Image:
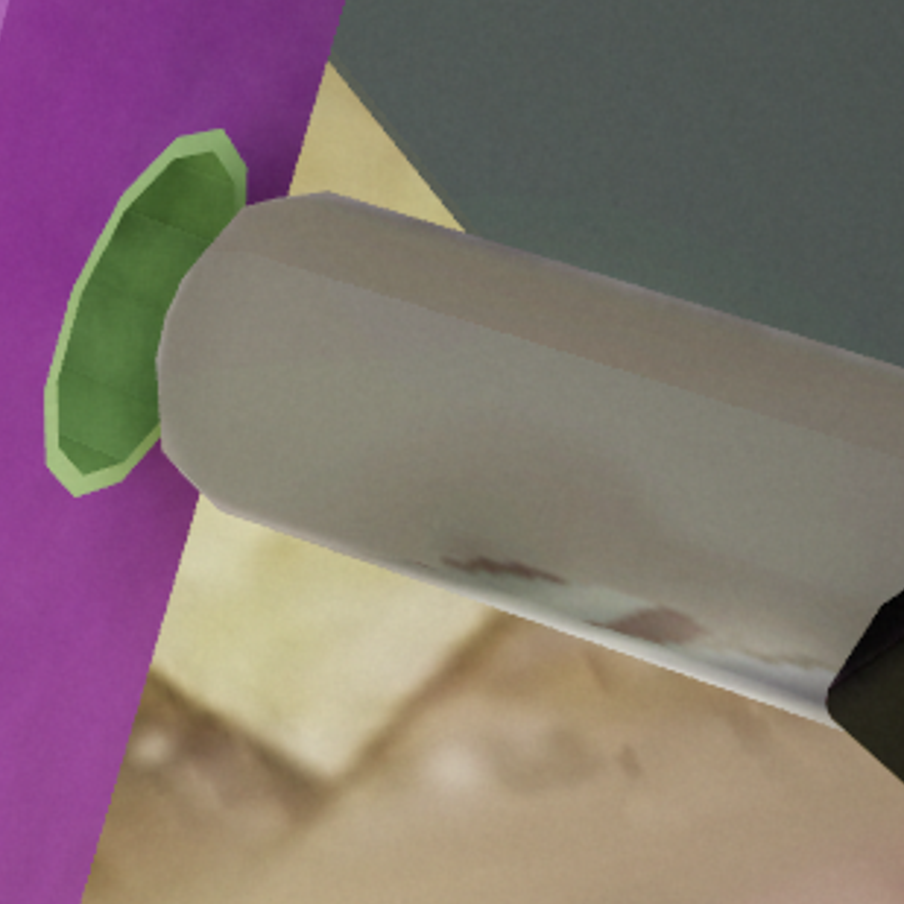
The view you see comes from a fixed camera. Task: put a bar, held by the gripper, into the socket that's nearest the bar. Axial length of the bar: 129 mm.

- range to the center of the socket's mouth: 24.6 cm
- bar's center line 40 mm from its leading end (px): (816, 536)
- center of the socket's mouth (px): (148, 314)
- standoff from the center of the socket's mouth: 2.3 mm
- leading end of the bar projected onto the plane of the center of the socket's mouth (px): (152, 306)
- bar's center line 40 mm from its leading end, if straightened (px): (804, 571)
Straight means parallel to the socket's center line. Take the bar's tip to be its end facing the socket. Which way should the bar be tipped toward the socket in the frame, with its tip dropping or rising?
rising
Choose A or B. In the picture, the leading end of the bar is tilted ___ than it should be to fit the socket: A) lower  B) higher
A
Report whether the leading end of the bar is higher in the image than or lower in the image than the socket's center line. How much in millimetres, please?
higher, 0.5 mm
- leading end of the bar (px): (185, 320)
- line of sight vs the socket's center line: 67 degrees
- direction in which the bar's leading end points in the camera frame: [-0.83, -0.34, 0.45]
